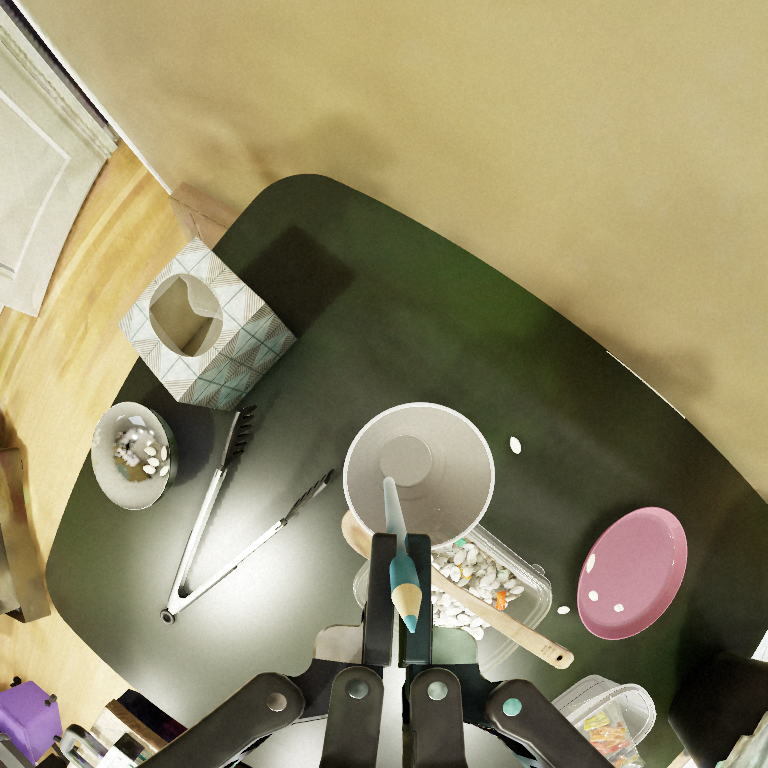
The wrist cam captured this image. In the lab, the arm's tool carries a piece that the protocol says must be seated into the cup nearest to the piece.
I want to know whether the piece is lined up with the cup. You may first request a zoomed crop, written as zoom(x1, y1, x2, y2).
zoom(240, 320, 590, 670)
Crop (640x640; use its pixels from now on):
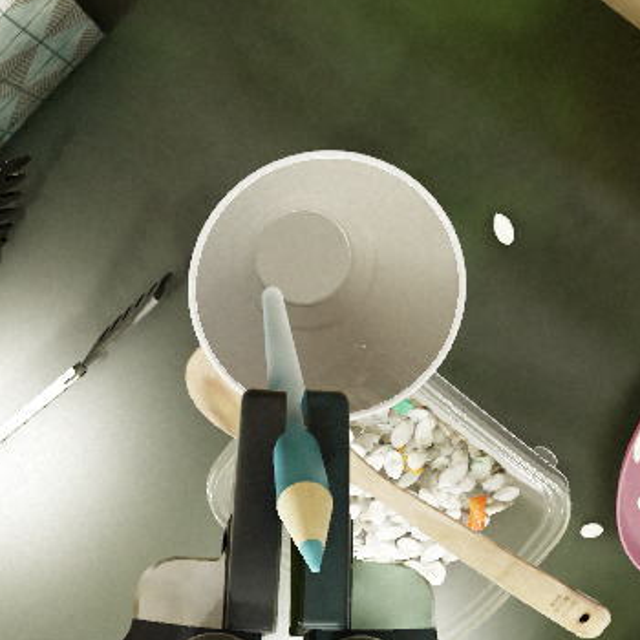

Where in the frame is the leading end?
(272, 295)

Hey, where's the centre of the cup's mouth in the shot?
(329, 290)

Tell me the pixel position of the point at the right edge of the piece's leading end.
(281, 295)

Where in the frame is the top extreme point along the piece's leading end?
(272, 286)

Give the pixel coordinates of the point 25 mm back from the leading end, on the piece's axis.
(274, 309)

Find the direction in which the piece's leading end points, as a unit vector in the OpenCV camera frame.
[-0.01, 0.09, 1.00]

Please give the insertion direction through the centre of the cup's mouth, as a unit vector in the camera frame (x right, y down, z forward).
[0.00, 0.13, 0.99]

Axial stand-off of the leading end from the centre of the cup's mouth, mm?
Unclear from nearly end-on: roughly 0 to 22 mm. A look from the side would help.

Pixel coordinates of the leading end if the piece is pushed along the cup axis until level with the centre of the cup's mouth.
(271, 294)

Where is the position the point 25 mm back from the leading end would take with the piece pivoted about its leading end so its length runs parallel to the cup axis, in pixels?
(272, 305)

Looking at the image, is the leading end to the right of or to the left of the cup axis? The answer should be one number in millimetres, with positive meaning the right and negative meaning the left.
-20

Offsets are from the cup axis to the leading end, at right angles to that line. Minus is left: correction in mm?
20 mm

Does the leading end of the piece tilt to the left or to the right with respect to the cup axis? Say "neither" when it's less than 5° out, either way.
neither

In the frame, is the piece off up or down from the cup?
down

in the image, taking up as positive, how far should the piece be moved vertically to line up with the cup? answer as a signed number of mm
+1 mm

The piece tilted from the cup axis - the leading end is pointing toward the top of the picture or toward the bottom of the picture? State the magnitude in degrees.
up, 3°

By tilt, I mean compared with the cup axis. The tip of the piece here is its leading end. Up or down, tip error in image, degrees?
Up 3°
